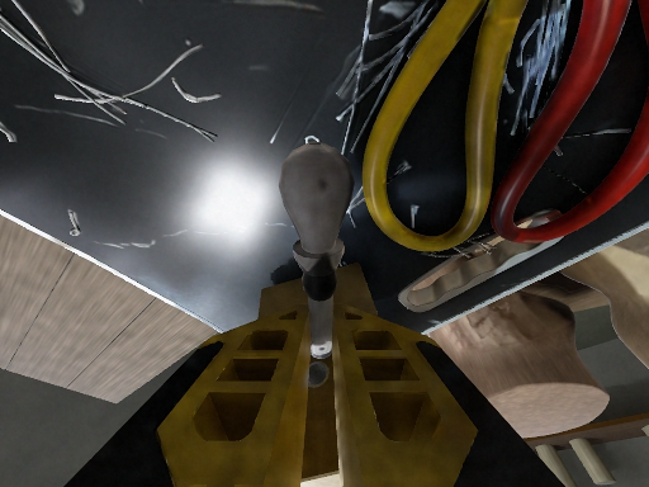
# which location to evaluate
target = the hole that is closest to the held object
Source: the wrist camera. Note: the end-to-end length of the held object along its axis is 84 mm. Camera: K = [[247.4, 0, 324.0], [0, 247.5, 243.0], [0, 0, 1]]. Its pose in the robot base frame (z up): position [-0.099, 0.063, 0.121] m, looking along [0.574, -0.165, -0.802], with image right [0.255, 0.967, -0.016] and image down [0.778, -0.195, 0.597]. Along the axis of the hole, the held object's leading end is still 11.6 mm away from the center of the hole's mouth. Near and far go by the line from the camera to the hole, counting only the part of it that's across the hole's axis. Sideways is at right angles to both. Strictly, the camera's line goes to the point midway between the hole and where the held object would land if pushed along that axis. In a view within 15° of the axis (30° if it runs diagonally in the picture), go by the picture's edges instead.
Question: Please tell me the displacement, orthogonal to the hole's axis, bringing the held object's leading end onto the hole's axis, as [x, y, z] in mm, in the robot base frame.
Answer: [0.0, -5.8, 2.0]

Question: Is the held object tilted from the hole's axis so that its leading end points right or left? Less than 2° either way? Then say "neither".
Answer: Left

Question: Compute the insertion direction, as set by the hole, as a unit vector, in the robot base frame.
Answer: [1.00, 0.00, 0.00]

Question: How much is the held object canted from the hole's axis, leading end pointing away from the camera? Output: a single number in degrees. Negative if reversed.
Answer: 7

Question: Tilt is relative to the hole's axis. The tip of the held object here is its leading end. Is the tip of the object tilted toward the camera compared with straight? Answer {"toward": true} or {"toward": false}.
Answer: {"toward": false}

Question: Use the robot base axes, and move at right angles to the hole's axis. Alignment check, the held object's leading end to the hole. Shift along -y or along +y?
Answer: -y
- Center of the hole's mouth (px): (315, 374)
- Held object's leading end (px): (321, 354)
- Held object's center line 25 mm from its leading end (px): (321, 316)
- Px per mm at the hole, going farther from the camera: 2.1
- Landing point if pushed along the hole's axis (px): (328, 368)
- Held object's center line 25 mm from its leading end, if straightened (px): (303, 317)
